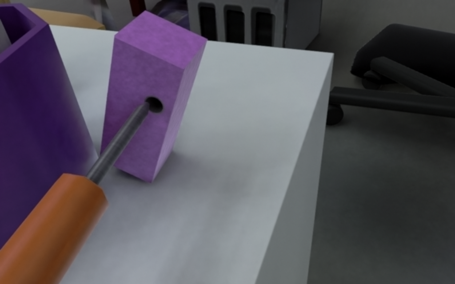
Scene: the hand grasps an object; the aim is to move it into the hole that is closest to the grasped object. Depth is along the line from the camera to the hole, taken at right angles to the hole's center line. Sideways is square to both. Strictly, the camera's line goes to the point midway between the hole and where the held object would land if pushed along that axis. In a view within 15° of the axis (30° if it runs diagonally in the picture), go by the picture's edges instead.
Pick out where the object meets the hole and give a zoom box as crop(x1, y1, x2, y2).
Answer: crop(70, 60, 170, 160)
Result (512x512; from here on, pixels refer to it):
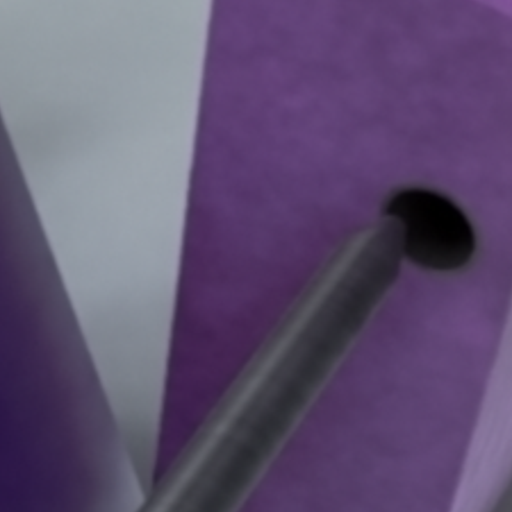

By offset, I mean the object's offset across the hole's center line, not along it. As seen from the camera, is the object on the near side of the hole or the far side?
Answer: near

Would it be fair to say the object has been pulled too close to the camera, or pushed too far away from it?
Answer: pulled

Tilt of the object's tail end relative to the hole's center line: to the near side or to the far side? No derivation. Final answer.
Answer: Far side

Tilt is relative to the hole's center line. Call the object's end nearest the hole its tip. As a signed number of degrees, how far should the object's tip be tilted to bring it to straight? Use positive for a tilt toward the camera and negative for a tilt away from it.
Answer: -2.0°

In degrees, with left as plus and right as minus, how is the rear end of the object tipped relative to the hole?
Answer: -2.5°

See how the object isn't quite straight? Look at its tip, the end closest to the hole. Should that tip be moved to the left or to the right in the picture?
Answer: Right

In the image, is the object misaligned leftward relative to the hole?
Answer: Yes

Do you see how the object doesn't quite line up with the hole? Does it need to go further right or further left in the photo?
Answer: It needs to go further right.

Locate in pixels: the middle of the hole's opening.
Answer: (430, 230)

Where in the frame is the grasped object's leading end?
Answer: (396, 222)

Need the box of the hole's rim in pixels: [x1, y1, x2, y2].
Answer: [386, 188, 474, 270]

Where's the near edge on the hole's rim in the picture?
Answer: (452, 202)

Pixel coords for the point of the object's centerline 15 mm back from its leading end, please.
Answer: (305, 348)

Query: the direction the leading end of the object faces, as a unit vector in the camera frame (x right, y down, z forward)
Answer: [0.27, -0.66, 0.70]

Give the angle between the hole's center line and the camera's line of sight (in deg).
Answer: 43.7

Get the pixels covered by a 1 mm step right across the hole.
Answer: 13.2

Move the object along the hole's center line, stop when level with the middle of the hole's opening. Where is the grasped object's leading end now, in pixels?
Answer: (418, 196)

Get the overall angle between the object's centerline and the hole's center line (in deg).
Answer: 3.2
